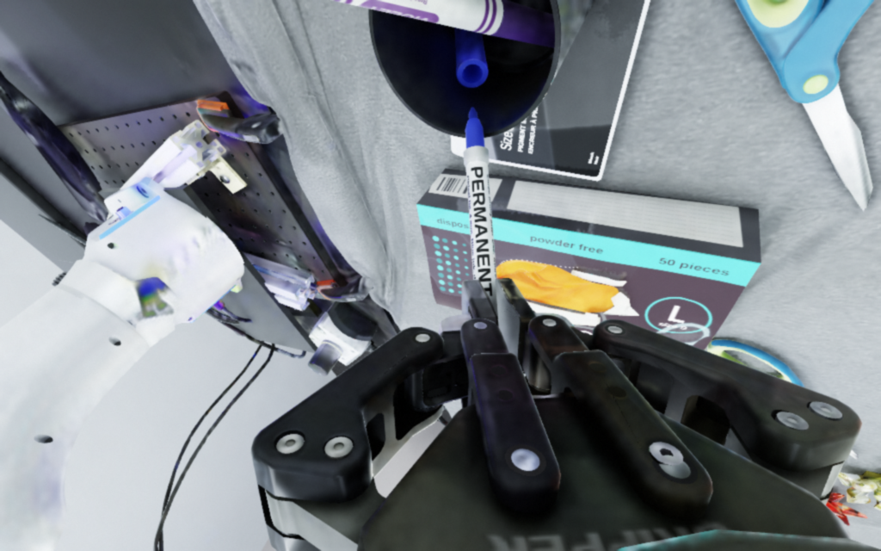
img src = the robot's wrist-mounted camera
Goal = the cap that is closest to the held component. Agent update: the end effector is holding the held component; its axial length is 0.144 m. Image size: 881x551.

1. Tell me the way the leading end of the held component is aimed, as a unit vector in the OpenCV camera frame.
[-0.05, -0.97, 0.22]
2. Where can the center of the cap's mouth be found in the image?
[472, 73]
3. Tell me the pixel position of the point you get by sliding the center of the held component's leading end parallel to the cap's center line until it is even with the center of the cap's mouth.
[469, 74]
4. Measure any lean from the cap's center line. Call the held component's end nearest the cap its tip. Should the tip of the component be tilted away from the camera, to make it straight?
Yes
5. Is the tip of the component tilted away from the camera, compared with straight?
No
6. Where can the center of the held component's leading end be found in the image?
[472, 108]
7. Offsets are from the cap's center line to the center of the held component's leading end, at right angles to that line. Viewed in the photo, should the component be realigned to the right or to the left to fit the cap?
Right
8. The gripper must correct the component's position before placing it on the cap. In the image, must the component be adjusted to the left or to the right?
To the right
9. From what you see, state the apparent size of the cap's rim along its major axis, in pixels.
19
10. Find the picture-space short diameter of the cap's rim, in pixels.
17
